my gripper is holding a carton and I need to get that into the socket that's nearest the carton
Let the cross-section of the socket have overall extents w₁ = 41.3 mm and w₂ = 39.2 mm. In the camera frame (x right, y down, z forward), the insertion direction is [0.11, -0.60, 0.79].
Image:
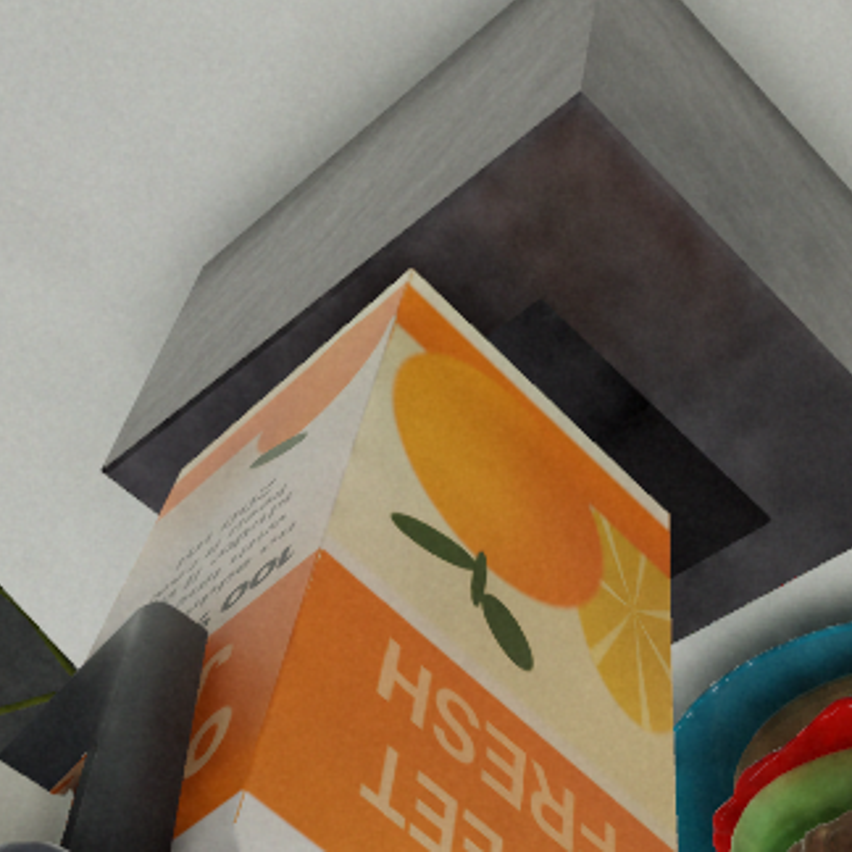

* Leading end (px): (422, 493)
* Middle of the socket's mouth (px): (537, 493)
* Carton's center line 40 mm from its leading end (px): (360, 749)
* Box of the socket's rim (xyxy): [305, 298, 774, 655]
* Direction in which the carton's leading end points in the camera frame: [0.09, -0.48, 0.87]
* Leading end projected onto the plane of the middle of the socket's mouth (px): (442, 408)
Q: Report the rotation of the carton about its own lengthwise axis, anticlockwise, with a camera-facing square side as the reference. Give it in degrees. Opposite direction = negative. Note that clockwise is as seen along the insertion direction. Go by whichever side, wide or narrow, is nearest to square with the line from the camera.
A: -33
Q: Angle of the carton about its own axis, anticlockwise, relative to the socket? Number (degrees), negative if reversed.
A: 1
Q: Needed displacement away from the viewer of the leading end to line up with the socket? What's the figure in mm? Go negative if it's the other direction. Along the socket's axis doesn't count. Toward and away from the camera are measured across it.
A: 10.3
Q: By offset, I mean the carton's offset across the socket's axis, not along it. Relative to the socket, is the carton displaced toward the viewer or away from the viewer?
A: Toward the viewer
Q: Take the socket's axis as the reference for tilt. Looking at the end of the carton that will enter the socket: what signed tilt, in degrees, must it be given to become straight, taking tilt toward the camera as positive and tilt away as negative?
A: 8°
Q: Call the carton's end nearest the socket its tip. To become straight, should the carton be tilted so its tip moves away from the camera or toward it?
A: It should be tilted so its tip moves toward the camera.
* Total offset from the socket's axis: 16.5 mm
